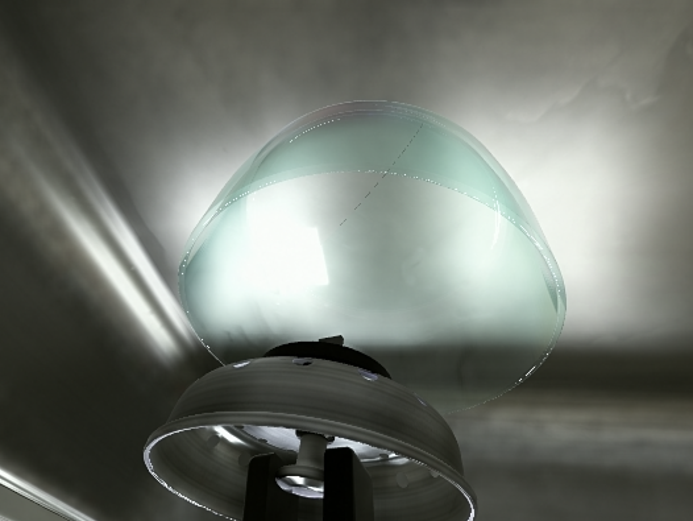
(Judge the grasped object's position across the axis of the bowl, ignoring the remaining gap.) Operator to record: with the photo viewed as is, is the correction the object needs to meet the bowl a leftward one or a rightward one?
Rightward

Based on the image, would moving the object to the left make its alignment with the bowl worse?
Yes

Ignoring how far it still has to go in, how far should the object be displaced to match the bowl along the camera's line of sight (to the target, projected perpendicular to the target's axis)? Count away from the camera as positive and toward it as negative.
+31.2 mm
